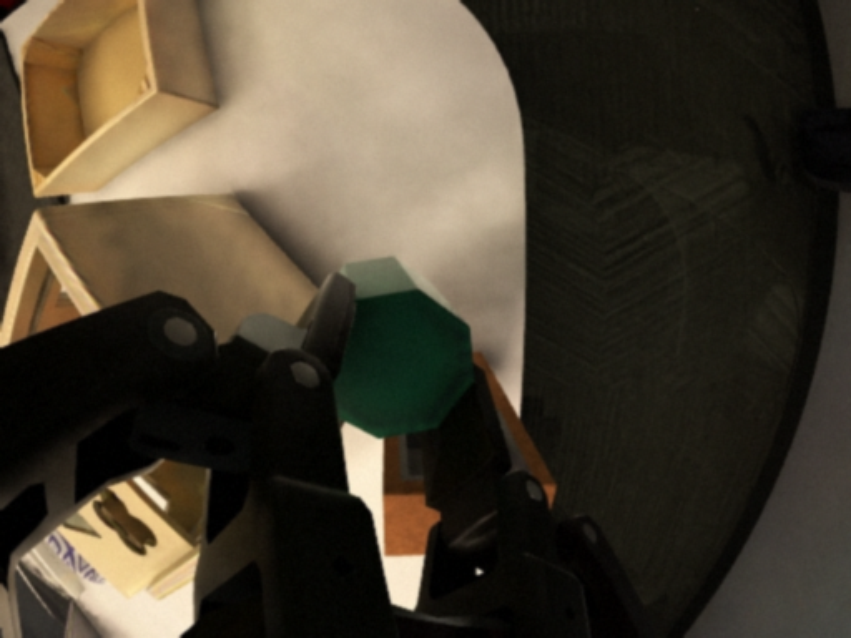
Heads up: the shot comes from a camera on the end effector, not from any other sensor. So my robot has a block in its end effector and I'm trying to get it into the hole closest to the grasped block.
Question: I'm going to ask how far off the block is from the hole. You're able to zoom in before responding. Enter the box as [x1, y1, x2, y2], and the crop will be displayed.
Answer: [120, 118, 640, 638]
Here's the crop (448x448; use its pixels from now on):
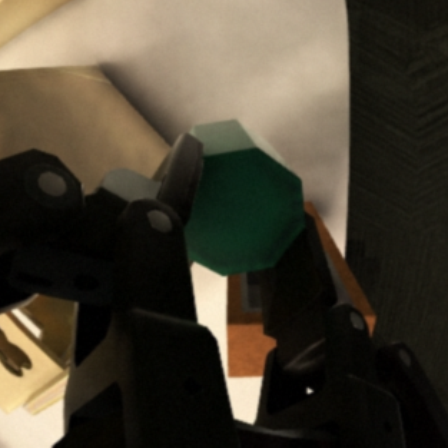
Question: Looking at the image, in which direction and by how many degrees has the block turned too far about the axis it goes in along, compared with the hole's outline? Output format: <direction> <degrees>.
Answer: counterclockwise 7
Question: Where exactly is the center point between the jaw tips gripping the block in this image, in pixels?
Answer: (233, 195)
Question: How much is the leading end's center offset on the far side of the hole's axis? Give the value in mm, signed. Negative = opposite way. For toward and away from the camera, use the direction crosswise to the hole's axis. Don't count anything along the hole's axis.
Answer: -22
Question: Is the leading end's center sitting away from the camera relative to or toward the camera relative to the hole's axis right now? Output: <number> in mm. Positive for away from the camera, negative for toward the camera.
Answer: -22
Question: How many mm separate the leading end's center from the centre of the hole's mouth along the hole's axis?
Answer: 29 mm
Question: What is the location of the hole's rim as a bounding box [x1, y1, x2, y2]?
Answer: [244, 253, 346, 307]
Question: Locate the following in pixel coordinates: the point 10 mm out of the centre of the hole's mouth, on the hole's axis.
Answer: (292, 258)
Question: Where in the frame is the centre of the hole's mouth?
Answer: (291, 277)
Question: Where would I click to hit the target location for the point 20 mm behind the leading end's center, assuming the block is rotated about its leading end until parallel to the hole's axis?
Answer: (239, 184)
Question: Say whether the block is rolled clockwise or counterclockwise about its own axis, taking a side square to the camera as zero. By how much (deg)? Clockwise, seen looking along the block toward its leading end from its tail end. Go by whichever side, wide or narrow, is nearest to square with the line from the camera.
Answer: 4 degrees counterclockwise
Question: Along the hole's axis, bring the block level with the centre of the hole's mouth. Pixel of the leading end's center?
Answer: (238, 305)
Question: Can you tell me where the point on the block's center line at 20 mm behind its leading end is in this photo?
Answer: (231, 186)
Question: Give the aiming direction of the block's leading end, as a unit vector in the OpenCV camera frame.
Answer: [0.10, 0.93, 0.36]
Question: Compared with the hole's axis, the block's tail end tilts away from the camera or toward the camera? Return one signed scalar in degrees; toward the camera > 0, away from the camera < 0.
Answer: 5
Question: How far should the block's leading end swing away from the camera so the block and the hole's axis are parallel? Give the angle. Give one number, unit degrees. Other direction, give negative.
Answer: -5
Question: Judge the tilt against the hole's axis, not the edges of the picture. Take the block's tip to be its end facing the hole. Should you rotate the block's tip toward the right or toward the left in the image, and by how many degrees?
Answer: Toward the left, 7°
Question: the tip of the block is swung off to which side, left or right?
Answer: right
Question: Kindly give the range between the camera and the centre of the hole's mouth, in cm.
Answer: 15.7 cm
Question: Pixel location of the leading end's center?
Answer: (238, 239)
